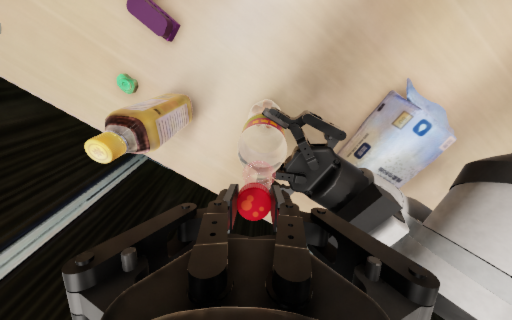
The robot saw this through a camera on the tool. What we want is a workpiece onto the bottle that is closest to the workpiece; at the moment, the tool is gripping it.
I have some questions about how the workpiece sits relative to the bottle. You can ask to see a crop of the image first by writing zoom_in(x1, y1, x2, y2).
zoom_in(210, 130, 310, 230)
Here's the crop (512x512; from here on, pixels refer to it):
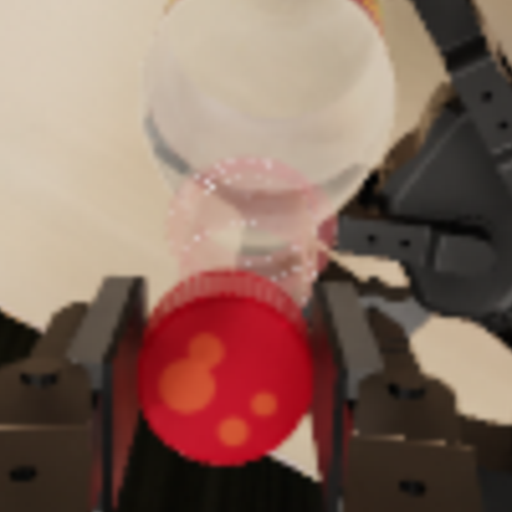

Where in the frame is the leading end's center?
[226, 348]

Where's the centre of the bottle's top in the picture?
[245, 278]

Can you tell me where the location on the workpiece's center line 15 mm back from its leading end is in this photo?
[226, 381]

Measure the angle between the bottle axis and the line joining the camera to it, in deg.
37 deg

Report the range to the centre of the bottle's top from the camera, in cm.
16.7 cm

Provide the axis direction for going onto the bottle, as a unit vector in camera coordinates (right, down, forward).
[0.06, -0.49, 0.87]

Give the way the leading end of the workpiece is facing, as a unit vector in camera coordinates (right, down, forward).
[-0.01, -0.14, 0.99]

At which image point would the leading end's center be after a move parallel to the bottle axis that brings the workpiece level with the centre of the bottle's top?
[229, 316]

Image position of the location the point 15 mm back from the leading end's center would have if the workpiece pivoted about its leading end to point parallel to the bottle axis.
[220, 411]

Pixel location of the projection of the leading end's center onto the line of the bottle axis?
[243, 309]

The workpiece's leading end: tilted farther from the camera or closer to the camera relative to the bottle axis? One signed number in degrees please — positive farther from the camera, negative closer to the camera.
22

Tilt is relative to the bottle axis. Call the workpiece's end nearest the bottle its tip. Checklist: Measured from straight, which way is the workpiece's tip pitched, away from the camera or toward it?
The tip is pitched 22° away from the camera.

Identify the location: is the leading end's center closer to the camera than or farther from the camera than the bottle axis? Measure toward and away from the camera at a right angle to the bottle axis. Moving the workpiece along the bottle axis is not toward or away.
Farther
